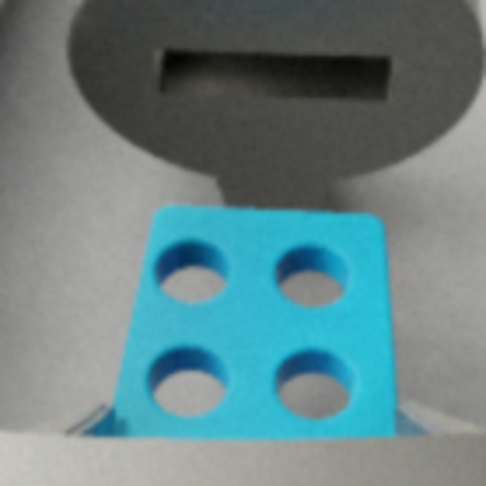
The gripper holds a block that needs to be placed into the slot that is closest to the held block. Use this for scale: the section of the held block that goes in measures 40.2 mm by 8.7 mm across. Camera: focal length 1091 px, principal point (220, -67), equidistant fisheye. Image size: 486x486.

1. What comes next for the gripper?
Swing the block's rear end 5° away from the camera, pivoting on its leading end. Shift the block 2.7 mm toward the camera. Then guide it straight in.
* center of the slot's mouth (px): (275, 76)
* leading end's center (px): (267, 221)
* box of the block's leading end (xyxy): [157, 202, 378, 238]
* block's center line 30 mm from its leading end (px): (260, 376)
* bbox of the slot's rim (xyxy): [153, 49, 399, 100]
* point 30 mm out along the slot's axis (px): (269, 216)
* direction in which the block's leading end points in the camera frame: [0.06, -0.64, 0.77]
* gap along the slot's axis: 29.5 mm
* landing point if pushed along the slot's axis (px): (274, 84)
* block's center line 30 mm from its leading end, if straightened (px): (259, 383)
